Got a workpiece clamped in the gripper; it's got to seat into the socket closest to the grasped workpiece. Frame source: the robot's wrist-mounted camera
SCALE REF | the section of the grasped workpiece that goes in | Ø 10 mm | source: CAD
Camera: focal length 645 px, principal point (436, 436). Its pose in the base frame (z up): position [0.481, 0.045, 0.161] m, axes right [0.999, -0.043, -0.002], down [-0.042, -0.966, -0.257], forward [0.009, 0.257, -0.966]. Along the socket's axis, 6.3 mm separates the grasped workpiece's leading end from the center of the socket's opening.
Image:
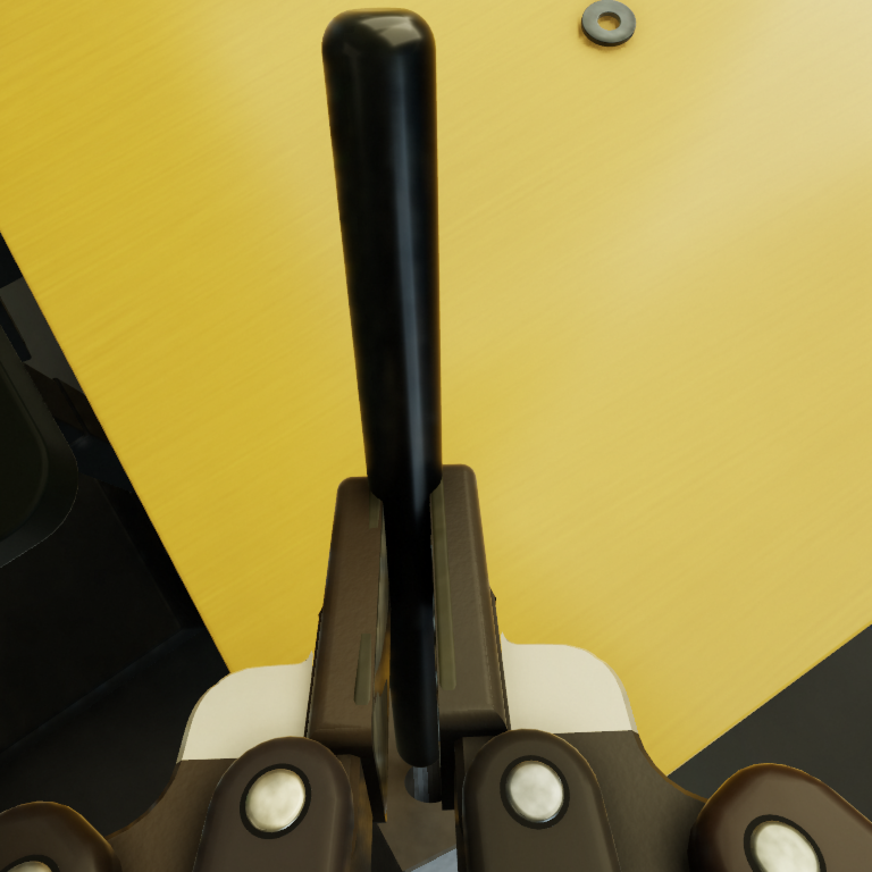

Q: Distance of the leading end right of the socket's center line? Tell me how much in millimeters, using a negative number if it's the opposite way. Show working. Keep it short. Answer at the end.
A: Leading end at (421, 748), socket at (431, 780)
Gap along the axis ≈ 6.3 mm
Pushed straight in, it lands at (422, 773)
Its miss has a component of 8.5 px left
Scale that way ≈ 4.97 px/mm
Offset = 8.5 / 4.97 = 1.7 mm
Answer: -1.7
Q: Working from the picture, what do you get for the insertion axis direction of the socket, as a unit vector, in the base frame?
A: [0.00, -0.85, -0.52]
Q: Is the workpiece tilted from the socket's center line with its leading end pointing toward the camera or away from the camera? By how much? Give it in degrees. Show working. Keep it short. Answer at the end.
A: If it were straight, the workpiece would be seen about 48° from end-on
It's seen about 27° from end-on
Its rear end leans 48 - 27 = 21° toward the camera, so its leading end points away from the camera
Answer: away, 21°
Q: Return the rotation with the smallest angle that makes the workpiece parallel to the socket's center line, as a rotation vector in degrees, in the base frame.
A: [-20, 0, 1]
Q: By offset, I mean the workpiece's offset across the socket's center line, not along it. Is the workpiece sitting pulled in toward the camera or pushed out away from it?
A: Pushed out away from the camera, 1.8 mm.
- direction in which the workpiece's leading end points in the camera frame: [0.02, 0.80, 0.60]
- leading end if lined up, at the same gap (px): (430, 754)
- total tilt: 20°
